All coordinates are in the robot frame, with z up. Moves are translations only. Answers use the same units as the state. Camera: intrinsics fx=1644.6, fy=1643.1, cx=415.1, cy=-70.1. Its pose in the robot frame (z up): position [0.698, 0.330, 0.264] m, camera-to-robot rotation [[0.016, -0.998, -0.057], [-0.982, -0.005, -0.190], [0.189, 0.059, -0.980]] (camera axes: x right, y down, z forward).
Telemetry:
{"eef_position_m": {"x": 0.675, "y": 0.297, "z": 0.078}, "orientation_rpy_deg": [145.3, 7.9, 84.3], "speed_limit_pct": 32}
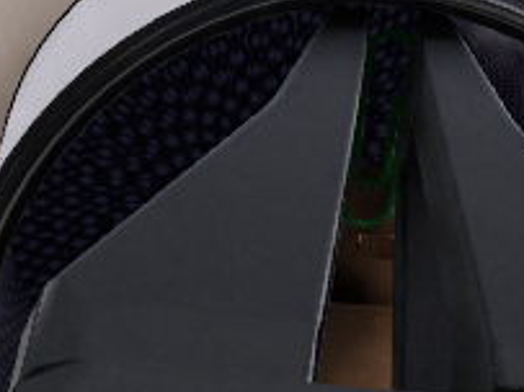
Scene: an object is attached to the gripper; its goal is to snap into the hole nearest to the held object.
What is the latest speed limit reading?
32%
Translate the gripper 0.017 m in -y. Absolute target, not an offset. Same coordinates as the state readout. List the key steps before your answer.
Now at {"x": 0.675, "y": 0.297, "z": 0.078}
Move by {"x": 0.000, "y": -0.017, "z": 0.000}
x: 0.675 + 0.000 = 0.675
y: 0.297 - 0.017 = 0.280
z: 0.078 + 0.000 = 0.078
=> {"x": 0.675, "y": 0.280, "z": 0.078}
